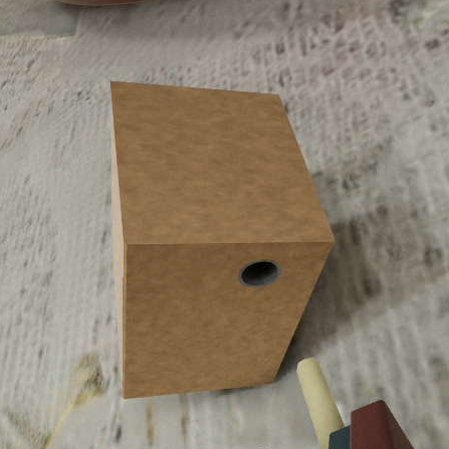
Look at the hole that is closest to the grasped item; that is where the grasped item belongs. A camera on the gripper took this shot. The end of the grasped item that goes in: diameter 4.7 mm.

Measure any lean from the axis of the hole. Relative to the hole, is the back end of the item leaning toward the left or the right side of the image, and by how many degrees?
Toward the right side, 4 degrees
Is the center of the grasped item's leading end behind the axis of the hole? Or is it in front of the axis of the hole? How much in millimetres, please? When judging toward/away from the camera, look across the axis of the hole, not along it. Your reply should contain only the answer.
2.5 mm behind
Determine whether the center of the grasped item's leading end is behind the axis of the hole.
Yes
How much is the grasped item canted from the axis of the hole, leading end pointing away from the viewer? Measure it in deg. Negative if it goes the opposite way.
-13
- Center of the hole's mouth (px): (259, 273)
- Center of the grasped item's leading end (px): (305, 361)
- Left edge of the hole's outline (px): (241, 278)
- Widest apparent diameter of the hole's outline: 38 px
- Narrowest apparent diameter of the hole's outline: 22 px
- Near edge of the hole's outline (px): (256, 262)
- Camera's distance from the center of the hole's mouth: 8.5 cm
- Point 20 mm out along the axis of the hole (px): (289, 387)
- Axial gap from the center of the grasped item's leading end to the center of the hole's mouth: 15.6 mm
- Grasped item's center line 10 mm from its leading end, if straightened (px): (324, 425)
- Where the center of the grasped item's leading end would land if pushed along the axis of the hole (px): (281, 277)
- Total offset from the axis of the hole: 4.0 mm
